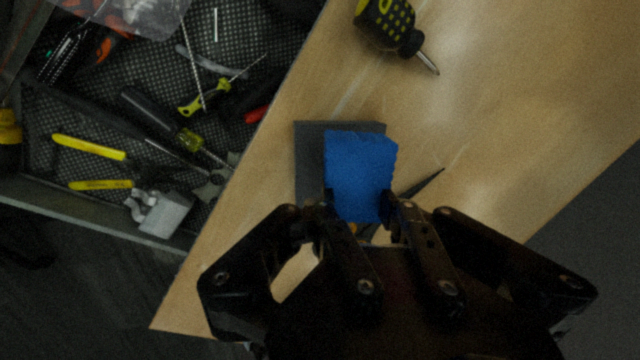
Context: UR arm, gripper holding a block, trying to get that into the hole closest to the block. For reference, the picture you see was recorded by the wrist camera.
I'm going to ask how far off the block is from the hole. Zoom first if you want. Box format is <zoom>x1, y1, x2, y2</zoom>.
<zoom>250, 50, 440, 240</zoom>
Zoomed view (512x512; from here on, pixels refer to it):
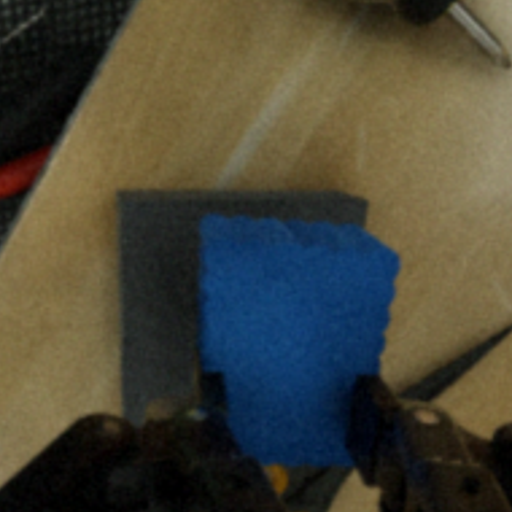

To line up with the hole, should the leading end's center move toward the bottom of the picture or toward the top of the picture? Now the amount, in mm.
14.8 mm down

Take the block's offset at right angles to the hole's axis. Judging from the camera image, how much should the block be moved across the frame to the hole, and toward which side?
6.5 mm toward the right

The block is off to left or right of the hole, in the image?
Left

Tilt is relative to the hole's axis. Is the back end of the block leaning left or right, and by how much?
Left, 10.1°

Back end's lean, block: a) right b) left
b

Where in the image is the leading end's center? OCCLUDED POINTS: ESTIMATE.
(272, 321)

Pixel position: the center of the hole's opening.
(261, 330)

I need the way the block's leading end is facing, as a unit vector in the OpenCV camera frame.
[-0.01, -0.41, 0.91]

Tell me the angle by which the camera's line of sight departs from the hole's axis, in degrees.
28.2

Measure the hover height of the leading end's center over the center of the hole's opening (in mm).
29.3

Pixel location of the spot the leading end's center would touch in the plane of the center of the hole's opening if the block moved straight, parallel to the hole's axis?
(245, 292)

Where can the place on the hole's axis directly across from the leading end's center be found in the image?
(289, 364)
